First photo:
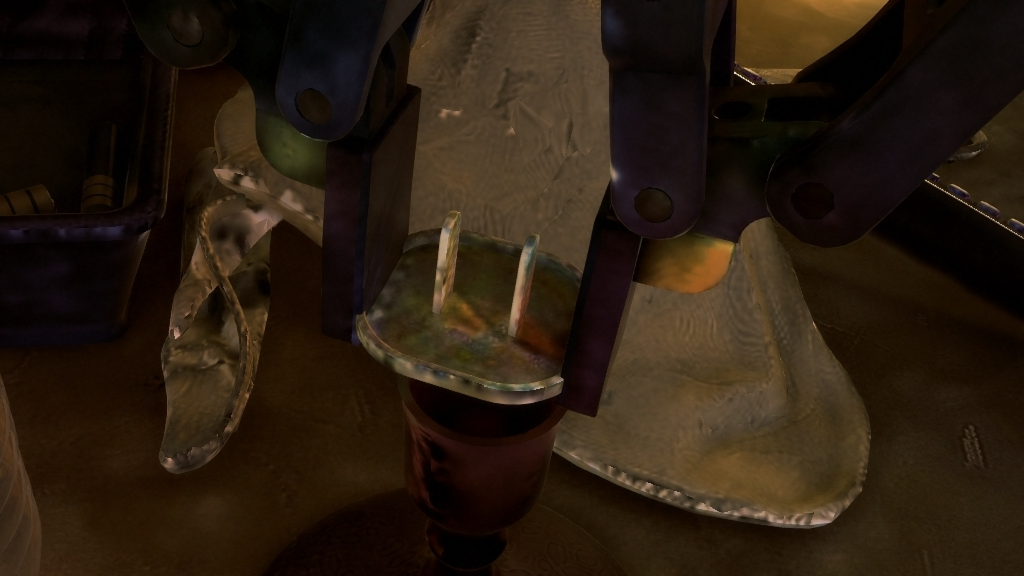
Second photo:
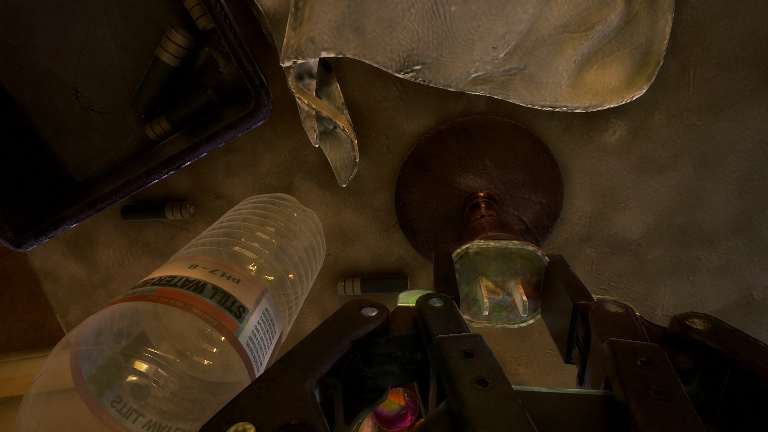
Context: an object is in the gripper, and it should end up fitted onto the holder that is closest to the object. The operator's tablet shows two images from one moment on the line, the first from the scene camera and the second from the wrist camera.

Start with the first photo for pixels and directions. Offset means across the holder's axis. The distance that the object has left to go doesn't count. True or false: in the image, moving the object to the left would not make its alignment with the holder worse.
False
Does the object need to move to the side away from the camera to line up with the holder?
No
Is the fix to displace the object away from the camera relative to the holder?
No
